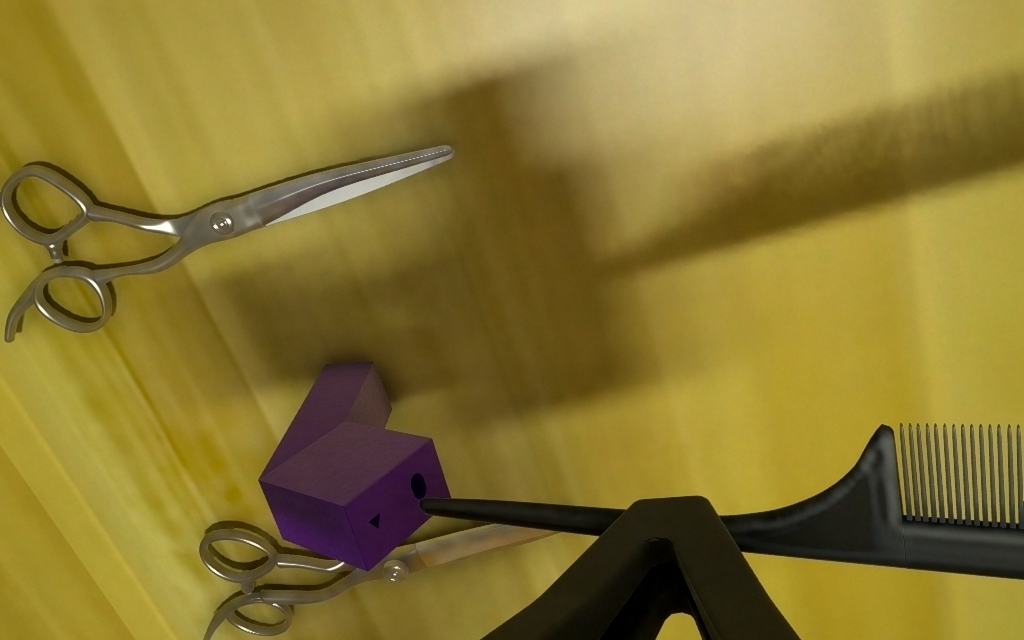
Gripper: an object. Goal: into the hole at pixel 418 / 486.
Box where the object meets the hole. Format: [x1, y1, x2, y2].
[290, 340, 590, 640]
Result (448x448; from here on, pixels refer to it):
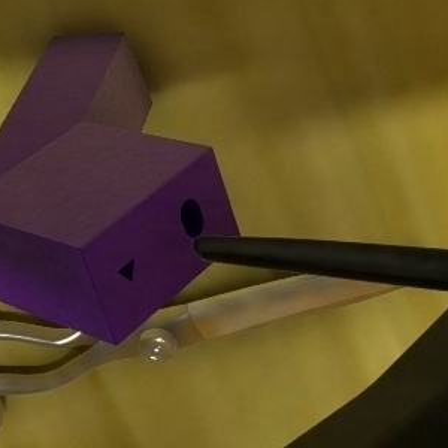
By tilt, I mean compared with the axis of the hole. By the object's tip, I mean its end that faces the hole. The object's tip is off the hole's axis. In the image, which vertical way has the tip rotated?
Down
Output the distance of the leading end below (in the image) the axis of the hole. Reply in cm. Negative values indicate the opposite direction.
0.44
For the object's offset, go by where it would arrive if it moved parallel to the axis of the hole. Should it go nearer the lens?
No
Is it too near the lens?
Yes
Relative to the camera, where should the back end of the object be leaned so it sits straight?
Toward the camera
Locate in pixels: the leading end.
(195, 247)
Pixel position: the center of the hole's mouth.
(192, 218)
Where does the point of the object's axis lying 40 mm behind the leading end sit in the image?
(428, 268)
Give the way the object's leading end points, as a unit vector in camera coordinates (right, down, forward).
[-0.86, 0.05, 0.51]
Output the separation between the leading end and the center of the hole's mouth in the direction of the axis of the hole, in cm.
1.97 cm
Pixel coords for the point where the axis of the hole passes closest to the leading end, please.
(273, 239)
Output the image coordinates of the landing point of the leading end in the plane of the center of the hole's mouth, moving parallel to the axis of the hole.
(113, 225)
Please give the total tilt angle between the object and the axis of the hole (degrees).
11.4 deg
